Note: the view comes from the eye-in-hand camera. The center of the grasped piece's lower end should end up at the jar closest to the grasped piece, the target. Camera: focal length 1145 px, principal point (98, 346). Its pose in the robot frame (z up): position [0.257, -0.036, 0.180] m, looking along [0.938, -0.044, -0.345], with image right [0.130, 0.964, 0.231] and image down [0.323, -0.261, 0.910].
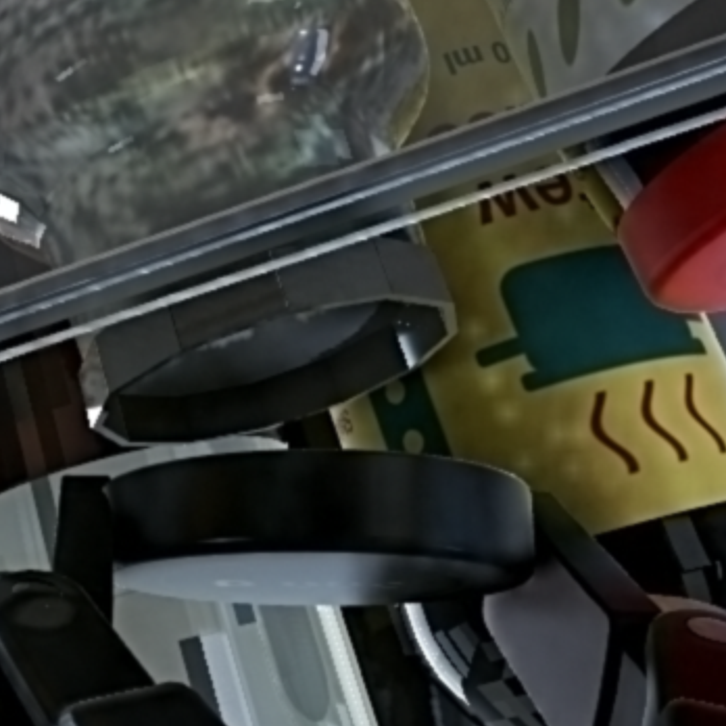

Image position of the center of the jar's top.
(275, 381)

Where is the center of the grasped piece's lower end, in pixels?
(307, 497)

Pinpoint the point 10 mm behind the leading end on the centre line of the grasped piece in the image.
(309, 569)

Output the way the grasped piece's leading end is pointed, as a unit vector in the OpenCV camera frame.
[0.03, -0.95, 0.32]

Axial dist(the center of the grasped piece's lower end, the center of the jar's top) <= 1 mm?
No

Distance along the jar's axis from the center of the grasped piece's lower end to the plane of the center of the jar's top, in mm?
15.3 mm

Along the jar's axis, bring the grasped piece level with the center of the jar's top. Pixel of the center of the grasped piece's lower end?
(276, 396)

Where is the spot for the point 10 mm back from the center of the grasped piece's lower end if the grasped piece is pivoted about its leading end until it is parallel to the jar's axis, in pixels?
(328, 566)

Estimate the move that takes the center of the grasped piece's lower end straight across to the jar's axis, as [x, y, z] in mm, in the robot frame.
[-7.9, -0.4, 0.0]

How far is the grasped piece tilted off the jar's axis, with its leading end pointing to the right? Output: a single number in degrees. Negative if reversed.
15

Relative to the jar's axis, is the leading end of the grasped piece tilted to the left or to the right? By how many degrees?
15° right

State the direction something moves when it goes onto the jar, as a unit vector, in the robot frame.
[0.00, 0.00, -1.00]

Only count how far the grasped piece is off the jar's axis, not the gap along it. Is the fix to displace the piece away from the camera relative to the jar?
No

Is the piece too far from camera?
Yes

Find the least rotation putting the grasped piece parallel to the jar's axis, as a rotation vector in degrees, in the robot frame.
[-15, 0, 0]

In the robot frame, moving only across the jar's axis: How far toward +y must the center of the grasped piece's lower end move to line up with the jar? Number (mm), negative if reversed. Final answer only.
-0.4
